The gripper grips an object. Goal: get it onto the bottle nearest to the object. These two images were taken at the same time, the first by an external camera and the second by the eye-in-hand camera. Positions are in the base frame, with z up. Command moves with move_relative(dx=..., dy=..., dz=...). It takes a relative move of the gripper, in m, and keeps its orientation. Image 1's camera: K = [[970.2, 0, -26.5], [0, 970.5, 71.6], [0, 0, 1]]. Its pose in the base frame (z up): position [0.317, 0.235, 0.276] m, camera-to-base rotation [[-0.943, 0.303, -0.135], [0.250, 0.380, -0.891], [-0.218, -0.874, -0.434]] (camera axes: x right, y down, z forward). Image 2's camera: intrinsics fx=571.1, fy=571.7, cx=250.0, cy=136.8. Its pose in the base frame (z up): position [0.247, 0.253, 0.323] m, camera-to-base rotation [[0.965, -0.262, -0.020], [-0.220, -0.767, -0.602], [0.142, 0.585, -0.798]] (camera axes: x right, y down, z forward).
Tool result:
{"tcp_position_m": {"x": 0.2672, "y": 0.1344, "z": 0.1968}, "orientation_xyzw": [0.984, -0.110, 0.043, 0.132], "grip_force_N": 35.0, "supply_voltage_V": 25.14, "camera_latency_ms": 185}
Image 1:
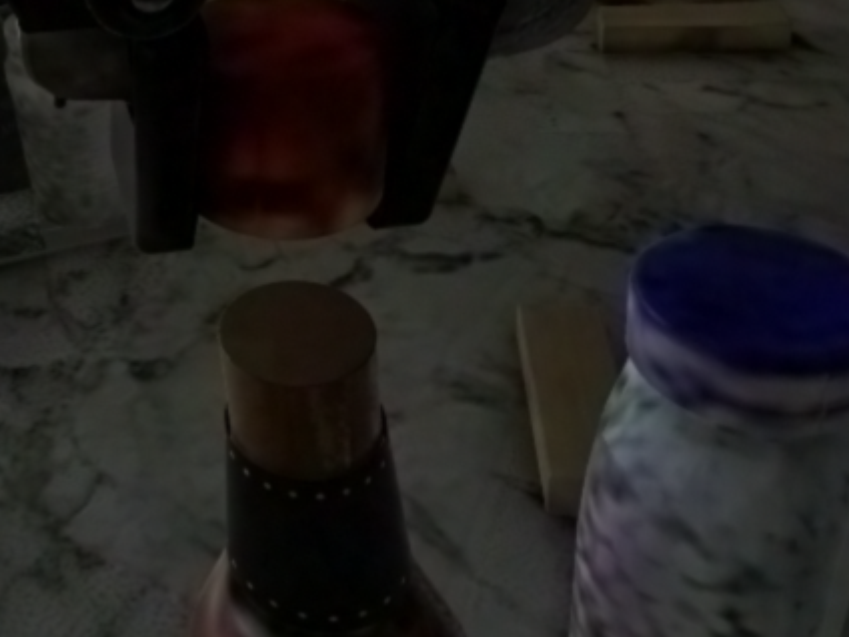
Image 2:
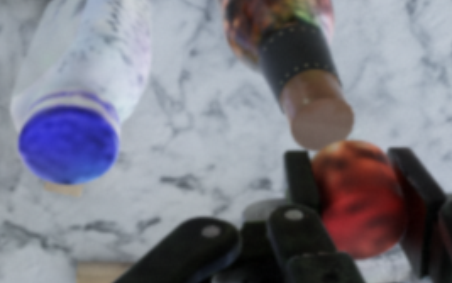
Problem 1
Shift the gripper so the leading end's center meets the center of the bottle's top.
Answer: move_relative(dx=-0.0005, dy=0.0001, dz=-0.0260)
